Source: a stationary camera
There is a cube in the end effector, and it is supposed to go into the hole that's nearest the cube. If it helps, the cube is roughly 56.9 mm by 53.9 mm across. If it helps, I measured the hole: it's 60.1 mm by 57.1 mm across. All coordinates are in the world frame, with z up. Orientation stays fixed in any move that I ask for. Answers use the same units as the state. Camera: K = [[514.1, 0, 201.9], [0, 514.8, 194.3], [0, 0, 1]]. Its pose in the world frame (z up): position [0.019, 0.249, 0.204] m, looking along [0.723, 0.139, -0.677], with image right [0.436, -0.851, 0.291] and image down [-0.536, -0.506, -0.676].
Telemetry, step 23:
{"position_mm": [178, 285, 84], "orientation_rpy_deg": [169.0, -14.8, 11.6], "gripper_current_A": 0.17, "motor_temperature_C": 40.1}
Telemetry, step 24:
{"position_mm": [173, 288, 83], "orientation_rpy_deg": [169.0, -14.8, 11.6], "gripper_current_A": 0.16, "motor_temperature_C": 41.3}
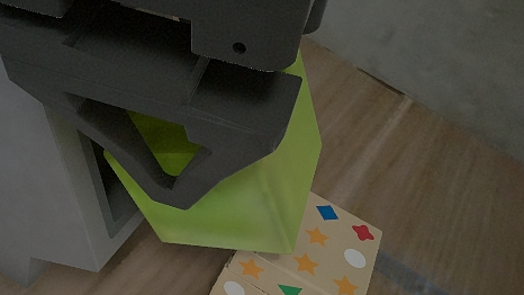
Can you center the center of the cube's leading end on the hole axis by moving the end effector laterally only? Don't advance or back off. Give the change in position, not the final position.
[0, 5, 9]
